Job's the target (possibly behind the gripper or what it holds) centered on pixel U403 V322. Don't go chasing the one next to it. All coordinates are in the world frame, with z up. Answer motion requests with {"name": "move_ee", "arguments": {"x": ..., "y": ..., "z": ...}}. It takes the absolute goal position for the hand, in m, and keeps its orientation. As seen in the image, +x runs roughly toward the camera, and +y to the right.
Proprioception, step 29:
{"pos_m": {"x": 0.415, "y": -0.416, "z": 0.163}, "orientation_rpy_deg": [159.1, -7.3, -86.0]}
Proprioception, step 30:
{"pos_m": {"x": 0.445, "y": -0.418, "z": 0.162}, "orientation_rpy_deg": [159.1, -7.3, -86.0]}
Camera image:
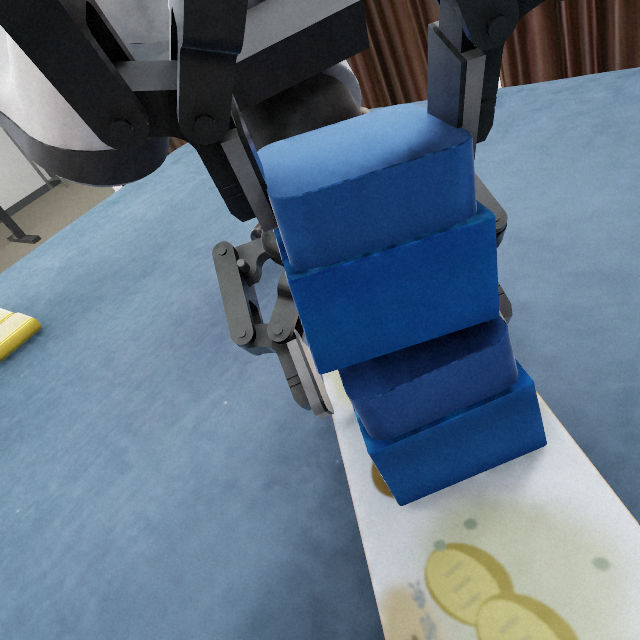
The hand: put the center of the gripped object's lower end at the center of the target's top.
{"name": "move_ee", "arguments": {"x": 0.455, "y": -0.414, "z": 0.155}}
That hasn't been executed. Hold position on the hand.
{"name": "move_ee", "arguments": {"x": 0.445, "y": -0.418, "z": 0.162}}
